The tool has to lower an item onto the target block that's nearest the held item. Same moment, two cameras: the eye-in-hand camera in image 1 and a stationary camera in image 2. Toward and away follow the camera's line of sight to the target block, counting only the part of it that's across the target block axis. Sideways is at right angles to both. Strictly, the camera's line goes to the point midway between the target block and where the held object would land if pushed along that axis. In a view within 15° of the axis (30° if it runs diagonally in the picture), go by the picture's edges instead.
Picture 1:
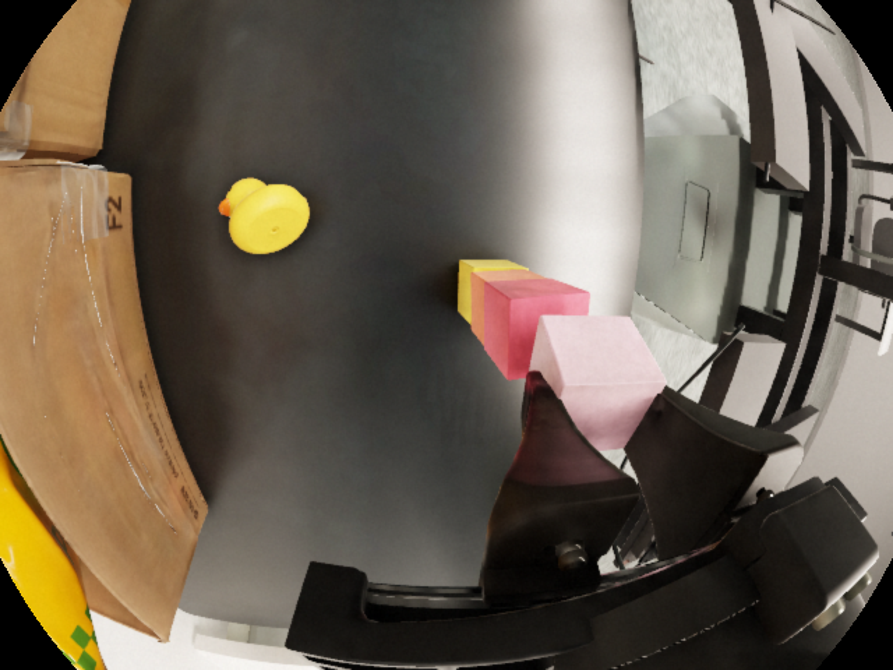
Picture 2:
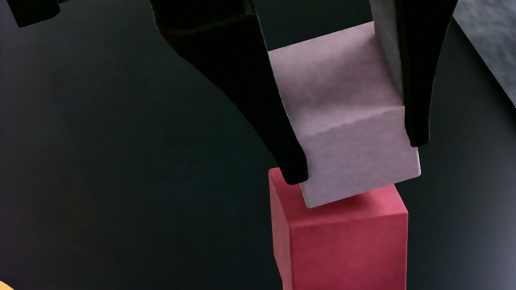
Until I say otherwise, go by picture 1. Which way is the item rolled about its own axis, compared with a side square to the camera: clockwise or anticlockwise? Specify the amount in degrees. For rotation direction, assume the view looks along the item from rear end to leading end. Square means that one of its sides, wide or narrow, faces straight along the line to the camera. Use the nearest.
29.9° clockwise
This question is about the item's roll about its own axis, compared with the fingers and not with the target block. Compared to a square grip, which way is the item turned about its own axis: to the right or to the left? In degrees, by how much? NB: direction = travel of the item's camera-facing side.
0.4° right
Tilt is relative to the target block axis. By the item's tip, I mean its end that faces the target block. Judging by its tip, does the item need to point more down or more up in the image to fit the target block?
down
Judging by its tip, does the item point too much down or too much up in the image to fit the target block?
up
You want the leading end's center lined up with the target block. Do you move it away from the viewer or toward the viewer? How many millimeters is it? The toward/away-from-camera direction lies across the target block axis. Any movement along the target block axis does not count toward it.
4 mm toward
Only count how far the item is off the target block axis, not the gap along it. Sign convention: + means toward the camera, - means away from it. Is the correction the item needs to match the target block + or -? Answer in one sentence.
The correction is +.
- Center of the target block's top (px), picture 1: (550, 336)
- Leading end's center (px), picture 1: (576, 352)
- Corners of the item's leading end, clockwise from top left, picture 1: (539, 313), (629, 315), (604, 383), (524, 385)
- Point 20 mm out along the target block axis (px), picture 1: (575, 355)
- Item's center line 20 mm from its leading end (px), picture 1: (590, 391)
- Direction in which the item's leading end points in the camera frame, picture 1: [0.02, -0.62, 0.79]
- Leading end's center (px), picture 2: (349, 149)
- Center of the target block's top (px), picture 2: (335, 187)
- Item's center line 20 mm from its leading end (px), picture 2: (340, 107)
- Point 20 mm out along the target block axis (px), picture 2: (335, 132)
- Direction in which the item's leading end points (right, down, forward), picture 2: [0.20, 0.61, 0.76]
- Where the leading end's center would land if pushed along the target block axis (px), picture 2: (349, 188)
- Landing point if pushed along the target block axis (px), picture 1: (558, 339)
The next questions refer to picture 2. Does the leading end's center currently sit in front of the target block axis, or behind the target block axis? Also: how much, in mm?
1 mm in front
